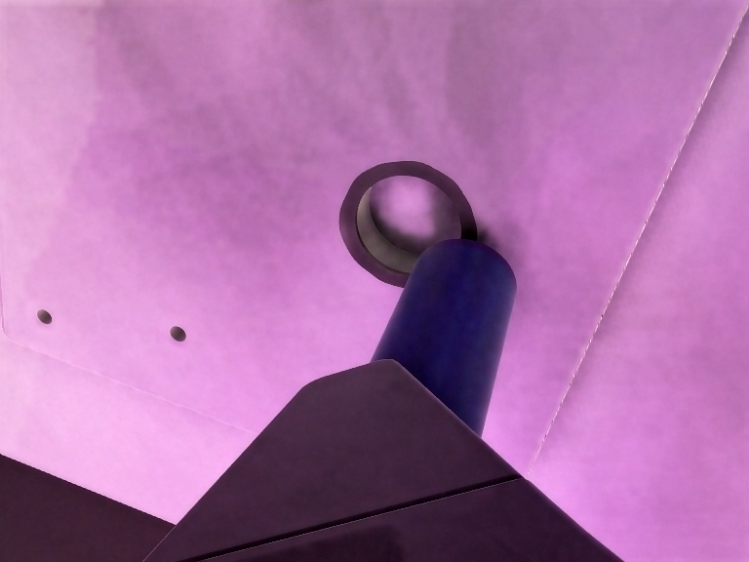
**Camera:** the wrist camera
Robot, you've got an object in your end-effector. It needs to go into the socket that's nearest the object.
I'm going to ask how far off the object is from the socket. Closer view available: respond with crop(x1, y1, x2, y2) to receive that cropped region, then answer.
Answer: crop(310, 120, 670, 480)
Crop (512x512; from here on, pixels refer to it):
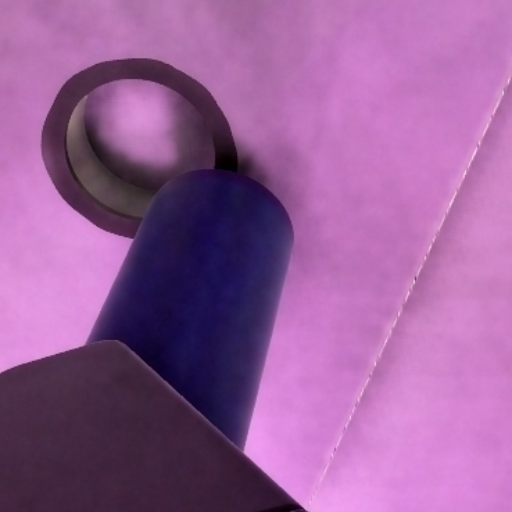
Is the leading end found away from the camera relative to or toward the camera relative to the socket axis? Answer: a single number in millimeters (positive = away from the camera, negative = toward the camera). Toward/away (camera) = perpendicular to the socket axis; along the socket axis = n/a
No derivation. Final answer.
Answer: +2.3
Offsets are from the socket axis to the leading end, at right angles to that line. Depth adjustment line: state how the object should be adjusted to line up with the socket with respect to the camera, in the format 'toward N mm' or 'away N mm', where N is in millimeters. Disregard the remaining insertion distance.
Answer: toward 2.3 mm
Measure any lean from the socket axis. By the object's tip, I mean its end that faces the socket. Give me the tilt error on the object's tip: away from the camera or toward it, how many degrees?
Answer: Toward the camera, 6.0°
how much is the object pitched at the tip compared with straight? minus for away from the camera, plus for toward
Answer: +6.0°
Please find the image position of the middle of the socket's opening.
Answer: (138, 152)
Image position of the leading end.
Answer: (219, 231)
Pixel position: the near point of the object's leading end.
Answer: (249, 174)
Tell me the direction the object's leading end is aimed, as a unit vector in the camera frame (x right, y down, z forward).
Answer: [0.29, -0.55, 0.78]
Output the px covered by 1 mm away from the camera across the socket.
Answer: 8.1
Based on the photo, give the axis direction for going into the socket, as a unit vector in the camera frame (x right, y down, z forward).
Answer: [0.27, -0.46, 0.84]
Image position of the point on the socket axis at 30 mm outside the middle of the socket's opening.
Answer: (56, 293)
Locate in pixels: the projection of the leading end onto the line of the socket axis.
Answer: (128, 168)
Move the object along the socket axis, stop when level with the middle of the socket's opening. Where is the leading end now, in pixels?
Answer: (226, 213)
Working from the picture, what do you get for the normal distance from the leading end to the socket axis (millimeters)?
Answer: 11.9 mm
